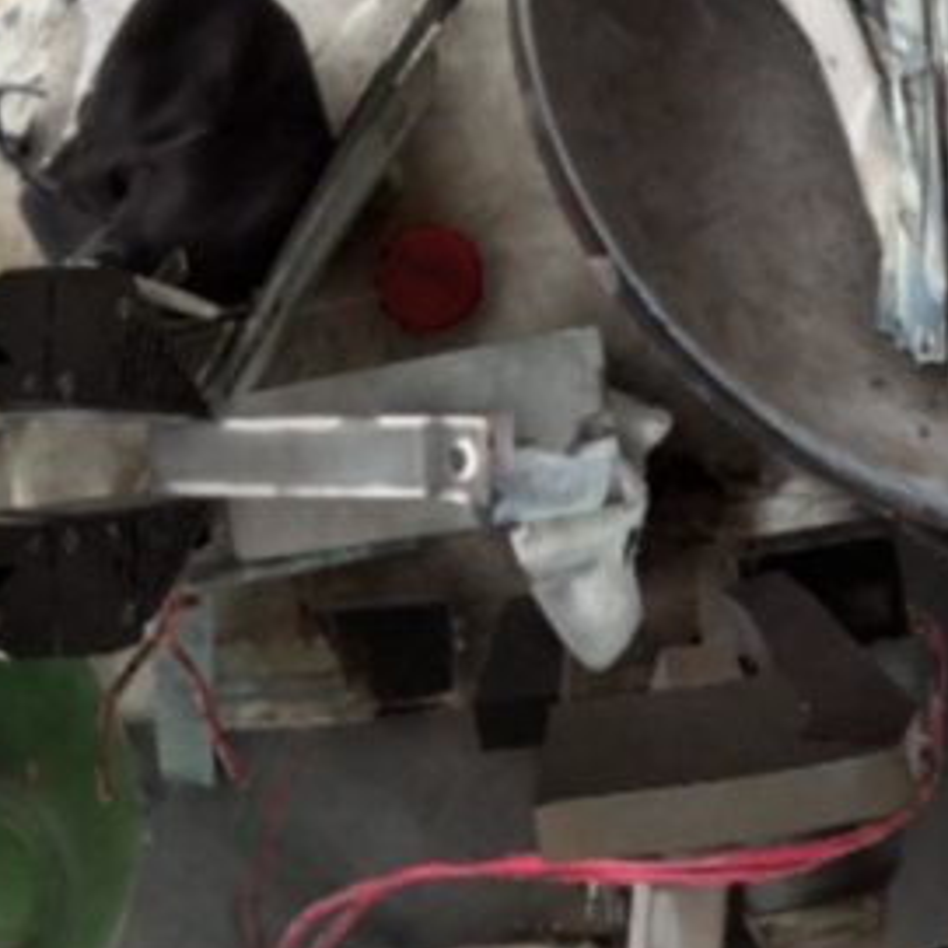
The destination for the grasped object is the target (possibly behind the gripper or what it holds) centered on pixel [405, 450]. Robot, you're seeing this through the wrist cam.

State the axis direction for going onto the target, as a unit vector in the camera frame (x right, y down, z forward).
[0.17, -0.08, 0.98]
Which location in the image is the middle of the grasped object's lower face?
x=356, y=442
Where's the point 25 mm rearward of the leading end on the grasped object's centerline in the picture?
x=343, y=448
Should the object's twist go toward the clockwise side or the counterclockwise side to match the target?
counterclockwise
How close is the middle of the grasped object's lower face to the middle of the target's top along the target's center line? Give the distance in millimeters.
Hard to tell when looking along the axis: roughly 0 to 17 mm. A look from the side would help.
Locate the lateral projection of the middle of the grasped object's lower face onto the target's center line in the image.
x=398, y=452
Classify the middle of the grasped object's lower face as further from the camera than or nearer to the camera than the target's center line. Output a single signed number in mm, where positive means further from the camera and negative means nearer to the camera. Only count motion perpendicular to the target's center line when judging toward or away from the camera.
11.8
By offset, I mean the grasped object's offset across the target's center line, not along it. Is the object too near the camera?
No
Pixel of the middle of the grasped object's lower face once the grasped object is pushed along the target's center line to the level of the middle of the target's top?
x=365, y=440
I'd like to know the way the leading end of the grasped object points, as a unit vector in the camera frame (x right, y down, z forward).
[0.03, -0.09, 1.00]
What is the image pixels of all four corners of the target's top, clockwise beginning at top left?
x=207, y=402, x=598, y=324, x=628, y=504, x=237, y=563
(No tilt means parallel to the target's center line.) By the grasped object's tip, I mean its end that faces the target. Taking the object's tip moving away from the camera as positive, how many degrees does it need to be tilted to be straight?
-8°
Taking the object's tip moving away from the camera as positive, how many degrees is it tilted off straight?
8°
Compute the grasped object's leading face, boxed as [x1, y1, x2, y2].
[208, 409, 513, 474]
